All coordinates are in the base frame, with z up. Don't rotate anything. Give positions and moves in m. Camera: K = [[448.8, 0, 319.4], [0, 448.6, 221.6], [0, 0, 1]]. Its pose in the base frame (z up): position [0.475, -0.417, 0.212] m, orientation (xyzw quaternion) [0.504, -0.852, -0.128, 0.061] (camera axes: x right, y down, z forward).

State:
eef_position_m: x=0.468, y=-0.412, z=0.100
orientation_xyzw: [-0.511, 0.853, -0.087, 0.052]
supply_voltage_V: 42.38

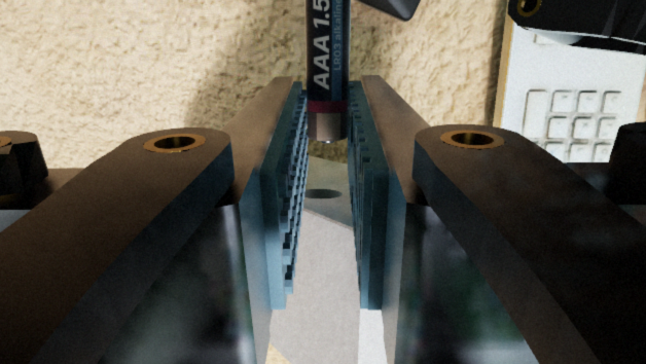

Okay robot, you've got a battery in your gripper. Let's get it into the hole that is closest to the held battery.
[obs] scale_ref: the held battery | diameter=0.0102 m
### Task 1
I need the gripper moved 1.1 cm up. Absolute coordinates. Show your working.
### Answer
Now at x=0.468, y=-0.412, z=0.100
Move by x=0.000, y=0.000, z=0.011
x: 0.468 + 0.000 = 0.468
y: -0.412 + 0.000 = -0.412
z: 0.100 + 0.011 = 0.111
Answer: x=0.468, y=-0.412, z=0.111
